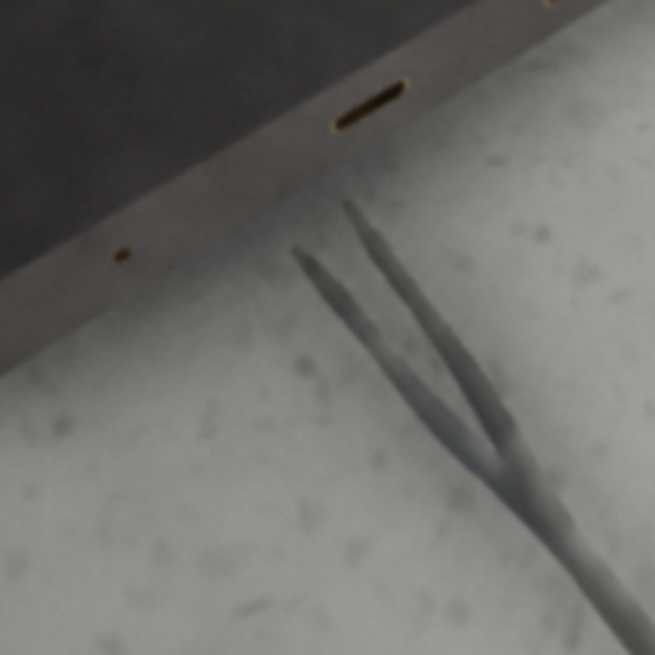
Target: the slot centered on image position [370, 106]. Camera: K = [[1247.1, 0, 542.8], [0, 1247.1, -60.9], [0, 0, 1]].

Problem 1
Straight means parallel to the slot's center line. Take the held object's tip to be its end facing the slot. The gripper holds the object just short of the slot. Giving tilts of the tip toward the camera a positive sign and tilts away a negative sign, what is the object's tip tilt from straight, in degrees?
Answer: +2°
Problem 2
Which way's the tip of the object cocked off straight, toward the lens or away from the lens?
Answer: Toward
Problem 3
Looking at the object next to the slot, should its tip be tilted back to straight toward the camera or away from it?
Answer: Its tip should be tilted back away from the camera.
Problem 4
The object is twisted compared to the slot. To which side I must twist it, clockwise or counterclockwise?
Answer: Clockwise
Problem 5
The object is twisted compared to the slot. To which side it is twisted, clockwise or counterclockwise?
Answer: Counterclockwise
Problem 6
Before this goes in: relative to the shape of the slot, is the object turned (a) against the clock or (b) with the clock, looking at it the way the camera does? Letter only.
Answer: a
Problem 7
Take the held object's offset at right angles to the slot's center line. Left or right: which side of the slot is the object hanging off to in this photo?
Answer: left
